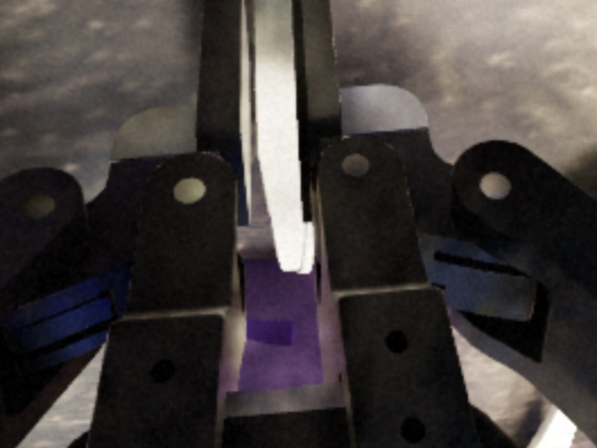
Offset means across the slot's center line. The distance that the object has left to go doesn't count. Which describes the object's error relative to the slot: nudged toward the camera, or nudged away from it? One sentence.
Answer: It's nudged toward the camera.

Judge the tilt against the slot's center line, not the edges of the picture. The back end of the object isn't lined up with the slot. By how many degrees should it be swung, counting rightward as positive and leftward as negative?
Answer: +8°

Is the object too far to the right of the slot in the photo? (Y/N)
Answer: Y

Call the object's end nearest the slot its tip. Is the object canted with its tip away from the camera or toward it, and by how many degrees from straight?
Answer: Tip away from the camera, 2°

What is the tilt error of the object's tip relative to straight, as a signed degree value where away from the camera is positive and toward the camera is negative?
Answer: +2°

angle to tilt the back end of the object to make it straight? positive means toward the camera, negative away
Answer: -2°
